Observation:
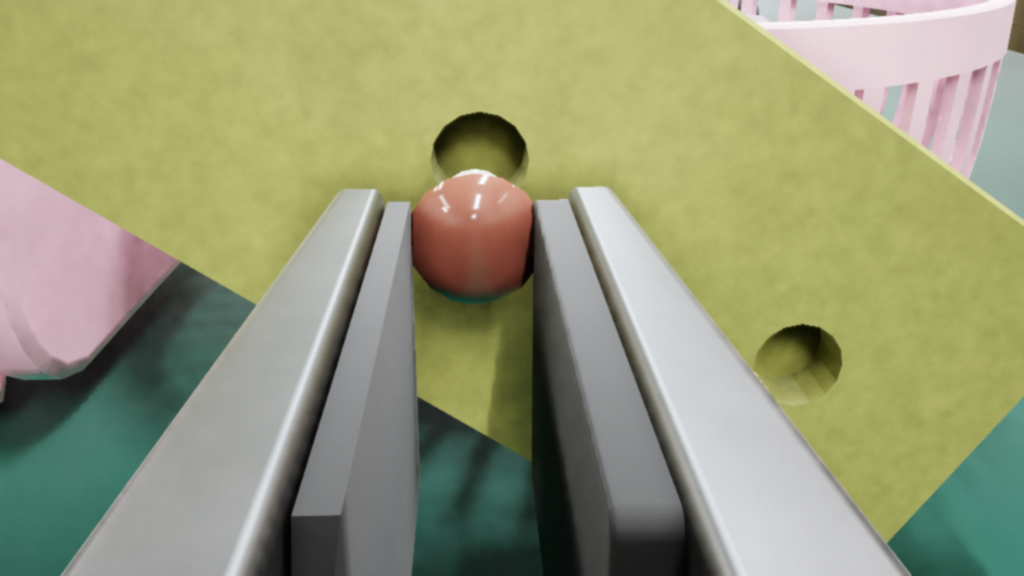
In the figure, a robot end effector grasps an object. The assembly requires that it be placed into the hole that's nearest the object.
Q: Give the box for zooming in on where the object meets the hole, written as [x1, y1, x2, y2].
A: [300, 50, 560, 310]
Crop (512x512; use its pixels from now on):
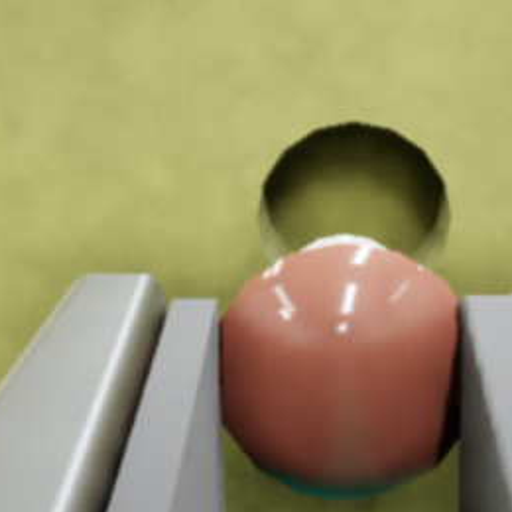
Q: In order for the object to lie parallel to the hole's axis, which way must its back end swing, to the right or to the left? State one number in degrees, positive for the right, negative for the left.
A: -0.3
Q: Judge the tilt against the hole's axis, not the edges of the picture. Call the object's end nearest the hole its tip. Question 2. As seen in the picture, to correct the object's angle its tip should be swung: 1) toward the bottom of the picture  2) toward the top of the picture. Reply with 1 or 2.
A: 1
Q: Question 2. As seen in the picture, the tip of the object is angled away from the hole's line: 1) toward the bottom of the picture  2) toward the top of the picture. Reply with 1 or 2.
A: 2
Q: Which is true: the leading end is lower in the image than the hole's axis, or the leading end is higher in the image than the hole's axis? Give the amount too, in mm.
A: 2.7 mm lower
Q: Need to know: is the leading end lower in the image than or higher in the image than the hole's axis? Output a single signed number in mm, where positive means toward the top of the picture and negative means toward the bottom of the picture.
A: -2.7
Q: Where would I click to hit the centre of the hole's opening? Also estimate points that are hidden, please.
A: (354, 218)
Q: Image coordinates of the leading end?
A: (345, 298)
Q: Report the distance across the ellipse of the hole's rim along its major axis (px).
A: 194
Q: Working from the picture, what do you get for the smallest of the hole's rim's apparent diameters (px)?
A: 186
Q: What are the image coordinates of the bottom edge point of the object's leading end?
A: (345, 361)
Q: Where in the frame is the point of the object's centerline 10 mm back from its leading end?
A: (346, 381)
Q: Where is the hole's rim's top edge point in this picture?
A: (353, 121)
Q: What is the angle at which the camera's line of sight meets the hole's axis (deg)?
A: 13.6
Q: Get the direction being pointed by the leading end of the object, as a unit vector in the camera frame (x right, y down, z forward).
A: [-0.04, -0.45, 0.89]
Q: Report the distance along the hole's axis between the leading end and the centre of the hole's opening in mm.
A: Hard to tell from nearly end-on: roughly 0 to 9 mm. A look from the side would help.
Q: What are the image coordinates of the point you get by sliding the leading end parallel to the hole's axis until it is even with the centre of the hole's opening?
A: (345, 269)
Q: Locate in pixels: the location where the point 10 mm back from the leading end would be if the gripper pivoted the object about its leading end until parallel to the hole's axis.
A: (344, 359)
